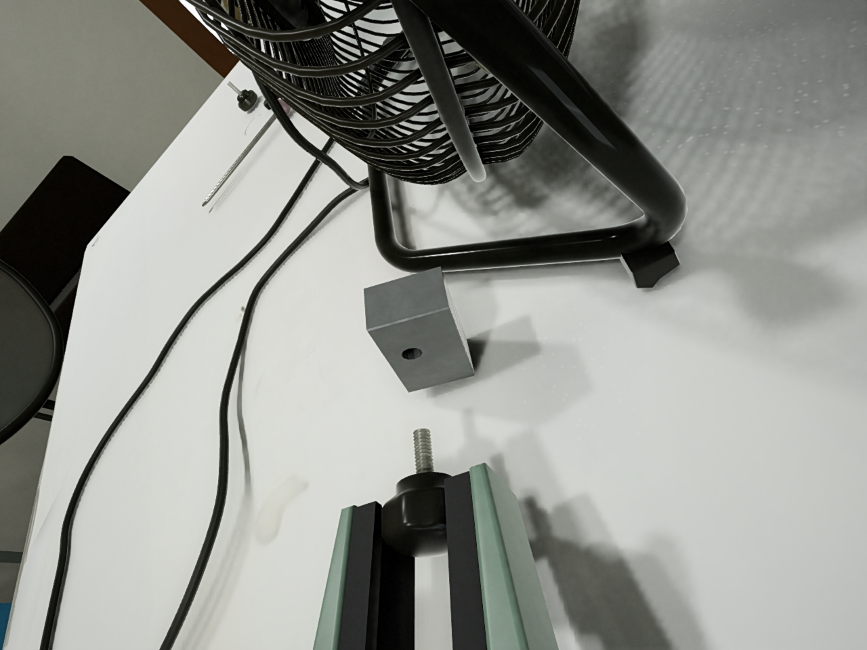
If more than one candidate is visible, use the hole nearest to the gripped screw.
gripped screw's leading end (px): (421, 432)
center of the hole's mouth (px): (411, 353)
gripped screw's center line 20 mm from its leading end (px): (426, 493)
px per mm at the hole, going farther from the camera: 1.5
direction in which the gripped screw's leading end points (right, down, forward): [-0.09, -0.74, 0.67]
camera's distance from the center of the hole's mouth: 16.3 cm
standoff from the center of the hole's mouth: 31 mm
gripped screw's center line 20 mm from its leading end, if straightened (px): (430, 495)
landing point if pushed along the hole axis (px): (410, 353)
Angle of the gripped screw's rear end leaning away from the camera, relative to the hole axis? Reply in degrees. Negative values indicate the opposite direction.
-5
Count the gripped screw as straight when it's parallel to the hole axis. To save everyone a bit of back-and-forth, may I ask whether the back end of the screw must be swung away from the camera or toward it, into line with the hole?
Away
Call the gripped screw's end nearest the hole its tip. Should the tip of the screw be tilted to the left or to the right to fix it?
The tip should be tilted to the left.
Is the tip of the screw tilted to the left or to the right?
The tip is tilted to the right.
